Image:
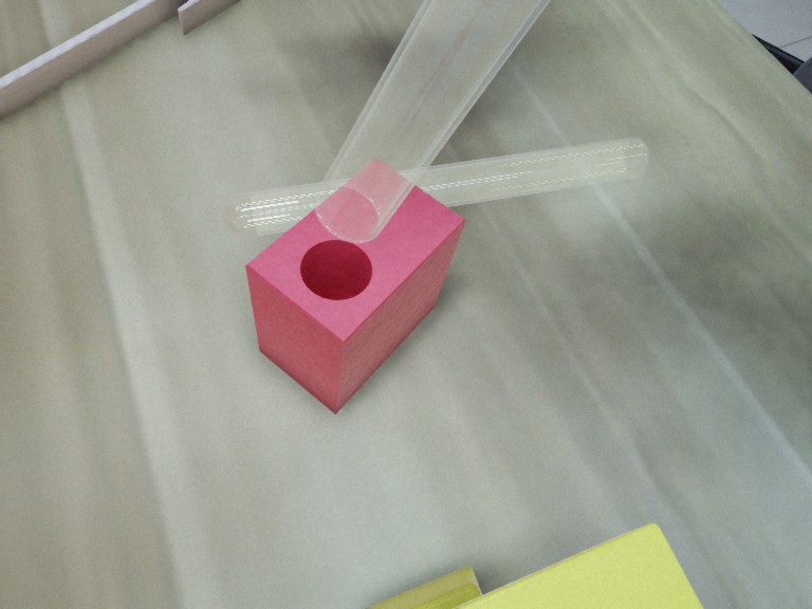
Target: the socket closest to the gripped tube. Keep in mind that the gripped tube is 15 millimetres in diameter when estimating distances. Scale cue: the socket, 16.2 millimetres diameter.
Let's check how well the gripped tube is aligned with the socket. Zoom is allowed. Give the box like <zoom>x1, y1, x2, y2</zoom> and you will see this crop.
<zoom>170, 0, 550, 380</zoom>
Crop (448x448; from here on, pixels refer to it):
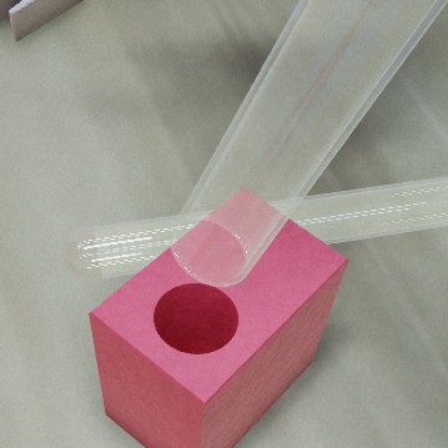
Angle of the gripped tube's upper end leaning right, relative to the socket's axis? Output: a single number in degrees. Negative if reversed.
19
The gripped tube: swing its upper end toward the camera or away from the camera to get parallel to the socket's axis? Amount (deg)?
2 degrees toward
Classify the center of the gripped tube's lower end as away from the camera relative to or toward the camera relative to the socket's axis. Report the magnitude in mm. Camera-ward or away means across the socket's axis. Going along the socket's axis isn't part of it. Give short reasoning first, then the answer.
Leading end at (210, 251), socket at (196, 317)
Gap along the axis ≈ 18.2 mm
Pushed straight in, it lands at (204, 310)
Its miss has a component of 8.2 px away from the camera
Scale that way ≈ 4.33 px/mm
Offset = 8.2 / 4.33 = 1.9 mm
Final answer: 1.9 mm away
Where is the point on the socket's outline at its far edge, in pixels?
(199, 283)
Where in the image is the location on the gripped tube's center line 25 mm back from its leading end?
(276, 149)
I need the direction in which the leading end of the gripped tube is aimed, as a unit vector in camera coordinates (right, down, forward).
[-0.45, 0.48, 0.75]
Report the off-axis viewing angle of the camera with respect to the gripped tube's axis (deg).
45
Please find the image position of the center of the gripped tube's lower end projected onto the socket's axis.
(200, 259)
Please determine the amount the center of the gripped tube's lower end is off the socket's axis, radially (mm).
2.4
